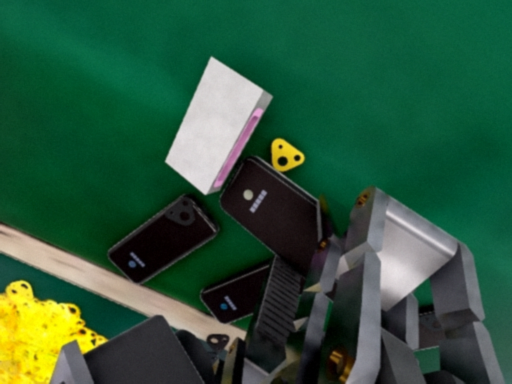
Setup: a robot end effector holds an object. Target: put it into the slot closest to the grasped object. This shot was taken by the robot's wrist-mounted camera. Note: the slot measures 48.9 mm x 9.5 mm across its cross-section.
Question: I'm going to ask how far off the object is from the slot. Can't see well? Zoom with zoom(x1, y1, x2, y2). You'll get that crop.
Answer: zoom(150, 50, 370, 270)
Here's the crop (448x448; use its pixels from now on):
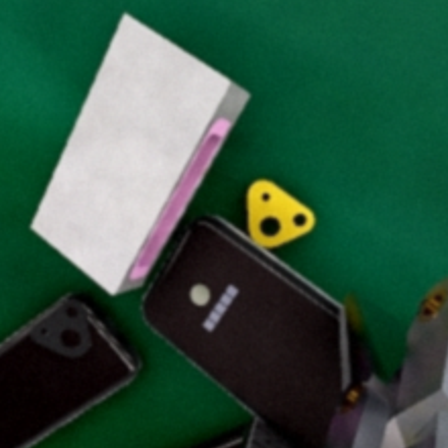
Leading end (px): [167, 261]
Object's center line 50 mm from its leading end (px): [278, 348]
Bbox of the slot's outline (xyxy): [133, 132, 222, 268]
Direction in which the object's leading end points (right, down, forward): [-0.77, -0.59, 0.24]
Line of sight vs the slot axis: 67°
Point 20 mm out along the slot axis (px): [226, 241]
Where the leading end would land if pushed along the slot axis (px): [164, 259]
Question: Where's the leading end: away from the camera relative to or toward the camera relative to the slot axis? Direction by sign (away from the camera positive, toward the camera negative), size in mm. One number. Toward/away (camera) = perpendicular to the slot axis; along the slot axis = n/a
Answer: +21.6
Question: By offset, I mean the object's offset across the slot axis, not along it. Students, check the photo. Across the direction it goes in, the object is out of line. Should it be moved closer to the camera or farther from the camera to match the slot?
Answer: Closer
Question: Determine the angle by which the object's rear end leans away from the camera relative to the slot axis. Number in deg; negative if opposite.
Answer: -1
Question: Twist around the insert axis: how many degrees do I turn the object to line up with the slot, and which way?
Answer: 3°, counterclockwise
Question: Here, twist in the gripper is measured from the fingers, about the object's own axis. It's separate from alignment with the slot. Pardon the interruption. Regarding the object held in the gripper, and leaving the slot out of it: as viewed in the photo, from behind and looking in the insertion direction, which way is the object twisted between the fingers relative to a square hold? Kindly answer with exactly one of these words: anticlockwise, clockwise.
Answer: clockwise
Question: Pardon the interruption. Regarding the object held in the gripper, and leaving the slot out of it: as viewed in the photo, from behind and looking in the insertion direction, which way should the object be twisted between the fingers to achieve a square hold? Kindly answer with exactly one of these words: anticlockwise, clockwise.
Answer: anticlockwise
